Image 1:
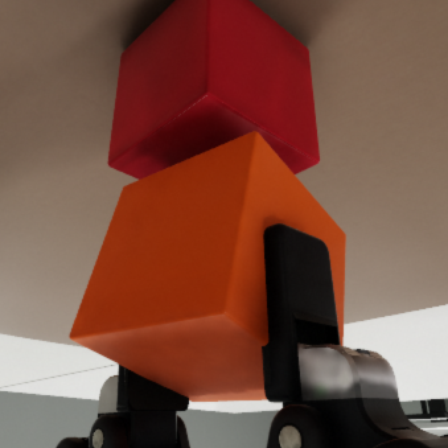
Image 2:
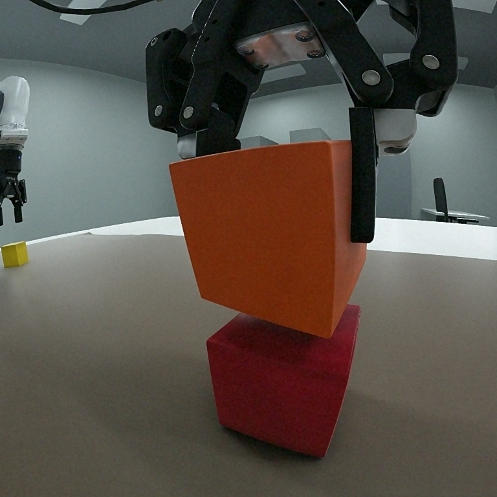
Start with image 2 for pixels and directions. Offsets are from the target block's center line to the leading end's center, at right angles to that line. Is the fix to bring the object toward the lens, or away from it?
Toward the lens, 6.5 mm.
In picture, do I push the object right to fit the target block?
Yes
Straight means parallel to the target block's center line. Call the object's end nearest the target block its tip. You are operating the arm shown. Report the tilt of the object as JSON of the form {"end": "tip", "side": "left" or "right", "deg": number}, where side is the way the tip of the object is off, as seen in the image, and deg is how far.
{"end": "tip", "side": "right", "deg": 4}
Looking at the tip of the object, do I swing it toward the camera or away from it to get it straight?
Toward
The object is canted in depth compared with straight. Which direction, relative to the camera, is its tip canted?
Away from the camera
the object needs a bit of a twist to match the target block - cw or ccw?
ccw
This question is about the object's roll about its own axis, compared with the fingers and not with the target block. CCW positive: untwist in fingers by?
+6°
